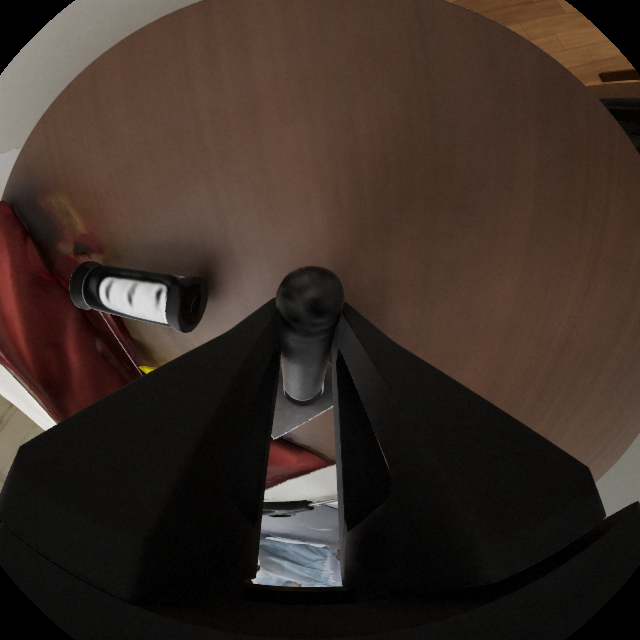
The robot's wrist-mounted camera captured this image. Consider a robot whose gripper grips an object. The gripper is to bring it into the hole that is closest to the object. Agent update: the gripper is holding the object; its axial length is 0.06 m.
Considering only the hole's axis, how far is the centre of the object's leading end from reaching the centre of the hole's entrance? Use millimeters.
Unclear when looking along the axis: probably 0 to 8 mm. A look from the side would help.
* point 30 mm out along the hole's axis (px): (303, 372)
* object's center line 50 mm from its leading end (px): (307, 310)
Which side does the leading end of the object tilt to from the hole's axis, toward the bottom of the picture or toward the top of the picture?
down
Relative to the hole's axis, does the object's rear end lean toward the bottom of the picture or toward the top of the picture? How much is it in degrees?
up, 15°
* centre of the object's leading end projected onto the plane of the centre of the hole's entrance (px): (302, 386)
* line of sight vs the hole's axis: 9°
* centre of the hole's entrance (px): (303, 386)
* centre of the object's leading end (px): (302, 386)
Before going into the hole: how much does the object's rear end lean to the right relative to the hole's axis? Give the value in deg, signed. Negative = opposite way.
1
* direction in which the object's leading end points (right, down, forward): [-0.08, 0.61, 0.79]
